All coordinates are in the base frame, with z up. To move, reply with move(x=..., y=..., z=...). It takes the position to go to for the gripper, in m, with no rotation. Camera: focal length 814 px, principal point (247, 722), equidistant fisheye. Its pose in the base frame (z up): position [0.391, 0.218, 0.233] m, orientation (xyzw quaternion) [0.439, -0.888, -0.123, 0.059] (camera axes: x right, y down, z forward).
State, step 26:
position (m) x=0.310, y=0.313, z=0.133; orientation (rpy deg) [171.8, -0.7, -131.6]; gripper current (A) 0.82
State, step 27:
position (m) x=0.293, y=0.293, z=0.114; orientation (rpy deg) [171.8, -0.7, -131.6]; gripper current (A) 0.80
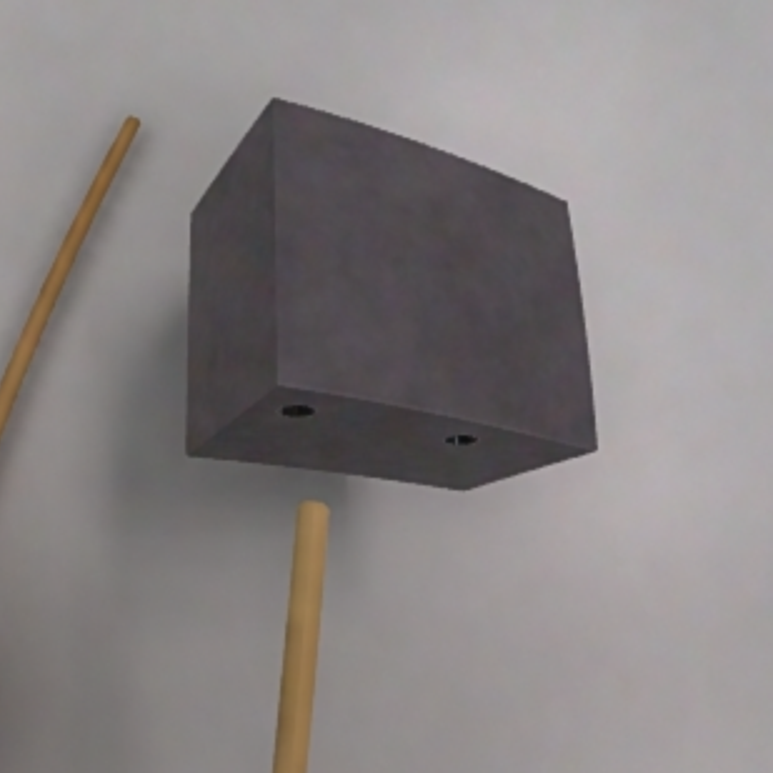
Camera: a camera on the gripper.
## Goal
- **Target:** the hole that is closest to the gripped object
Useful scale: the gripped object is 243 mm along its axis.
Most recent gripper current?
0.80 A
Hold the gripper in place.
move(x=0.293, y=0.293, z=0.114)
